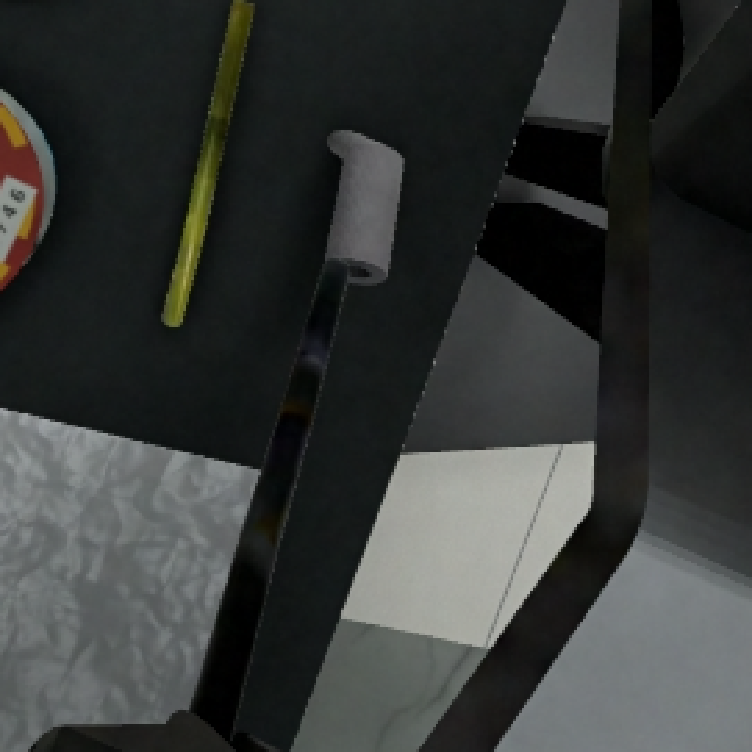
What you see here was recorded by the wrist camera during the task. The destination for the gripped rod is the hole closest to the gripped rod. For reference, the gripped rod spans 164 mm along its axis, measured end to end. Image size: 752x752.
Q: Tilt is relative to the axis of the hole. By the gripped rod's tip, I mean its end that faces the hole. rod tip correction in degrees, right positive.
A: -3
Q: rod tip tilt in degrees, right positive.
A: 3
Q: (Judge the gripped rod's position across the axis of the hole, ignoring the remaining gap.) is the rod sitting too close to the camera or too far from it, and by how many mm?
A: too close to the camera, 8 mm
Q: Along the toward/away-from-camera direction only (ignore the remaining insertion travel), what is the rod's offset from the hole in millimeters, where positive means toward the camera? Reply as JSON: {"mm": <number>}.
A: {"mm": 8}
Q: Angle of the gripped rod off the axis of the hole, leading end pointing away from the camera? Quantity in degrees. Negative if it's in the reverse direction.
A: 23
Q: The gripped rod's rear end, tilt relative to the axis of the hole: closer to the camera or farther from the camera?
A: closer
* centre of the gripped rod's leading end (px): (337, 265)
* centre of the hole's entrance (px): (355, 272)
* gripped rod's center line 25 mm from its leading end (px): (318, 335)
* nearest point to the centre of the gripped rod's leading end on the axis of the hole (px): (354, 278)
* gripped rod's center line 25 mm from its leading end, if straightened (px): (321, 355)
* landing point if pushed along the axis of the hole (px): (338, 258)
